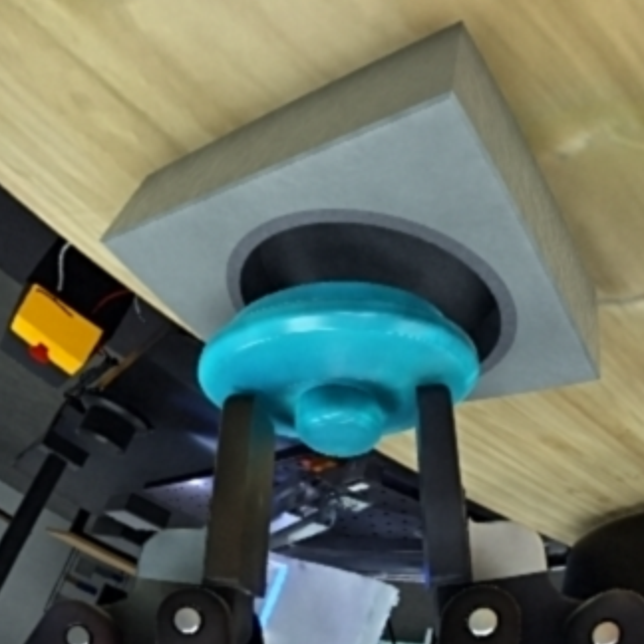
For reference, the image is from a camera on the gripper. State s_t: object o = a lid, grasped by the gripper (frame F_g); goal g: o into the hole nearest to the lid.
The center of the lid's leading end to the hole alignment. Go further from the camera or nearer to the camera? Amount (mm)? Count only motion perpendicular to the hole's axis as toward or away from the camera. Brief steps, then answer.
Leading end at [337, 345], hole at [365, 318]
Gap along the axis ≈ 6.8 mm
Pushed straight in, it lands at [345, 320]
Its miss has a component of 7.6 px further from the camera
Scale that way ≈ 2.58 px/mm
Offset = 7.6 / 2.58 = 2.9 mm
Final answer: nearer, 2.9 mm
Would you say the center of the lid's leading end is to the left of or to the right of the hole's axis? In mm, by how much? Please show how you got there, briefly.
Leading end at [337, 345], hole at [365, 318]
Gap along the axis ≈ 6.8 mm
Pushed straight in, it lands at [345, 320]
Its miss has a component of 18.5 px to the left
Scale that way ≈ 4.59 px/mm
Offset = 18.5 / 4.59 = 4.0 mm
Final answer: left, 4.0 mm
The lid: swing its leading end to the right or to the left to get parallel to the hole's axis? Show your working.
Leading end at [337, 345]
20 mm back along its center line: [338, 432]
If it were straight, that would be at [310, 428]
The difference has a component of 27.9 px to the right
At about 5.18 px/mm, that's 27.9 / 5.18 = 5.4 mm
Its tail end leans asin(5.4 / 20) = 16° that way, so its leading end points to the left
Final answer: right
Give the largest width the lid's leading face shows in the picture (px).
224 px
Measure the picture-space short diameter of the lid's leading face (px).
114 px
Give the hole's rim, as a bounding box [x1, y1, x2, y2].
[239, 222, 500, 386]
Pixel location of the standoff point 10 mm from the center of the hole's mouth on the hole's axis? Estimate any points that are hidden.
[354, 356]
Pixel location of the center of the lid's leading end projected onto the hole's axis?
[358, 344]
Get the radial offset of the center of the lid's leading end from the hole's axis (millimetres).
5.0 mm
